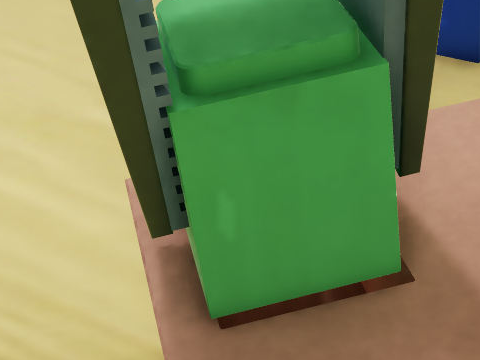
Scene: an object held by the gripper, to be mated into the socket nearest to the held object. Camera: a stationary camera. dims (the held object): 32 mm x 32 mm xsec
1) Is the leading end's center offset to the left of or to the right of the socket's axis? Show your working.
Leading end at x=283, y=238, socket at x=292, y=244
Gap along the axis ≈ 0.8 mm
Pushed straight in, it lands at x=283, y=241
Its miss has a component of 8.2 px left
Scale that way ≈ 5.69 px/mm
Offset = 8.2 / 5.69 = 1.4 mm
So: Left
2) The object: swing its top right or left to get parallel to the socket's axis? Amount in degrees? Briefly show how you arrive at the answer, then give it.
Leading end at x=283, y=238
30 mm back along its center line: x=261, y=89
If it were straight, that would be at x=265, y=90
The difference has a component of 3.8 px left
At about 6.32 px/mm, that's 3.8 / 6.32 = 0.6 mm
Its top leans asin(0.6 / 30) = 1° that way, so its leading end points right
So: Right, 1 degree
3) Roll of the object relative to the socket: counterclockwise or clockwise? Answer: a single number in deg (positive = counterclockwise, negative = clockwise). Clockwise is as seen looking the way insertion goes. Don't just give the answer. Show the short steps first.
Across its leading end, its midline runs from x=194, y=260 to x=370, y=217
Matched to the socket, that would run from x=194, y=260 to x=369, y=216
So it's rolled about 1° clockwise
So: -1
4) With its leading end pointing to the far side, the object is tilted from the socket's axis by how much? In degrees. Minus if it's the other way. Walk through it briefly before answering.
Leading end at x=283, y=238
30 mm back along its center line: x=261, y=89
If it were straight, that would be at x=265, y=90
The difference has a component of 1.5 px to the far side
At about 3.14 px/mm, that's 1.5 / 3.14 = 0.5 mm
Its top leans asin(0.5 / 30) = 1° that way, so its leading end points to the near side
So: -1
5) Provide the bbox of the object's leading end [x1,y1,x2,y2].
[180, 170, 402, 320]
